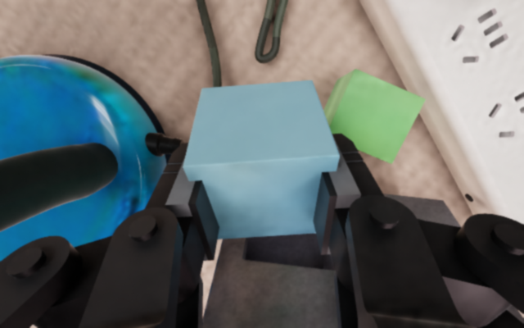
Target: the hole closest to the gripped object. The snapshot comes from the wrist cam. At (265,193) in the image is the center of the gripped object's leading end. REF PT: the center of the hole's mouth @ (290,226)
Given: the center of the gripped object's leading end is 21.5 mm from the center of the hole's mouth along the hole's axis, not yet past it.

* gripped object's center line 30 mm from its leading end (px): (261,131)
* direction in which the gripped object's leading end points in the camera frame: [0.05, 0.67, 0.74]
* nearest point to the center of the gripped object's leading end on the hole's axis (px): (298,191)
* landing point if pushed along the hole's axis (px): (261,229)
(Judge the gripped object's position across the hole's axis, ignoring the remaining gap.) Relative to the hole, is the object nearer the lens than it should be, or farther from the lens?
Nearer
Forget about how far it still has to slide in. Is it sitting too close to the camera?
Yes
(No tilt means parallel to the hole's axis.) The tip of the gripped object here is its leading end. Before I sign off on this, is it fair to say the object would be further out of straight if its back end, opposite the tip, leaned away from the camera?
No
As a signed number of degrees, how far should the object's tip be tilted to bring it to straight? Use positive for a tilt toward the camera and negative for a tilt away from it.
+10.9°
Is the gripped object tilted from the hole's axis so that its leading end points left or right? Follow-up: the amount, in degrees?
right, 5.2°
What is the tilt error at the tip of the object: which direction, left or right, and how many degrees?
Right, 5.2°
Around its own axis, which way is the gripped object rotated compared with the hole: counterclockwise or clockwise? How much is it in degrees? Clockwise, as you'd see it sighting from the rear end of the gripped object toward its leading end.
counterclockwise, 7.4°
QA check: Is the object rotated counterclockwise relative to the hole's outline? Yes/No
Yes
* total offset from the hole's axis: 13.0 mm
